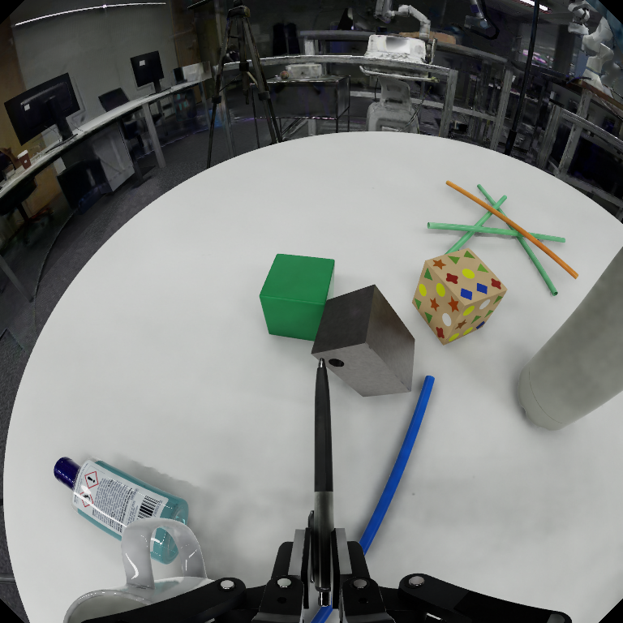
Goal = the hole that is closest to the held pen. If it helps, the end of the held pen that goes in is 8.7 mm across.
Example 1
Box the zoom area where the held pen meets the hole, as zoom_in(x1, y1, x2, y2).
zoom_in(260, 310, 360, 410)
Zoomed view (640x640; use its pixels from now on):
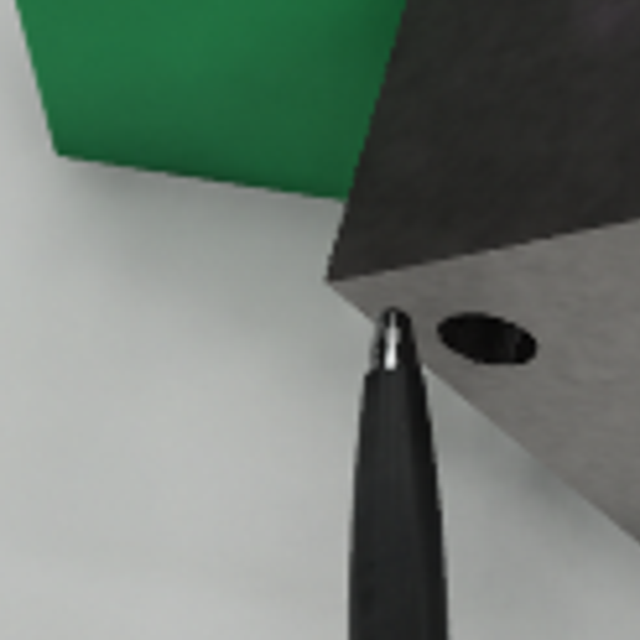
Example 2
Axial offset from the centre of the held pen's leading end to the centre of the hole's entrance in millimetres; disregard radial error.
3.4 mm
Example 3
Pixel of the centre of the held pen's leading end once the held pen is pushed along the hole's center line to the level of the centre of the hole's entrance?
[400, 284]
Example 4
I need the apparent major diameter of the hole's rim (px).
102 px
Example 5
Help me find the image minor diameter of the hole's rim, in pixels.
48 px
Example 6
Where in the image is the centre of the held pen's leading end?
[392, 315]
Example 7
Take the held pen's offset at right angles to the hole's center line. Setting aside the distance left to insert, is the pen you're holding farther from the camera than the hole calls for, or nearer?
Nearer
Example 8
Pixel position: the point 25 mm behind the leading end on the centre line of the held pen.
[397, 560]
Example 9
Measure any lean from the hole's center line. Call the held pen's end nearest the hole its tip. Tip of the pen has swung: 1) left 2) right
1
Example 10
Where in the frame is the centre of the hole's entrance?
[487, 340]
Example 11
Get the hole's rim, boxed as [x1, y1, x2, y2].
[437, 313, 537, 365]
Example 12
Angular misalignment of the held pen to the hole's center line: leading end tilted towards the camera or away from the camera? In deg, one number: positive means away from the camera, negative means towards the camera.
5
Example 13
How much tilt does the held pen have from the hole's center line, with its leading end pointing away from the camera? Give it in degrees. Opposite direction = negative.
5
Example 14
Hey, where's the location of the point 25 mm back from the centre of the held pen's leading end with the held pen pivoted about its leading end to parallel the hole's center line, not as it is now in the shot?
[324, 559]
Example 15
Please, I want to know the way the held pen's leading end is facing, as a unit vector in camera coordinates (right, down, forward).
[0.00, -0.75, 0.66]
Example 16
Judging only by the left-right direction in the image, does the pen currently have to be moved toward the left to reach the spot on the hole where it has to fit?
No
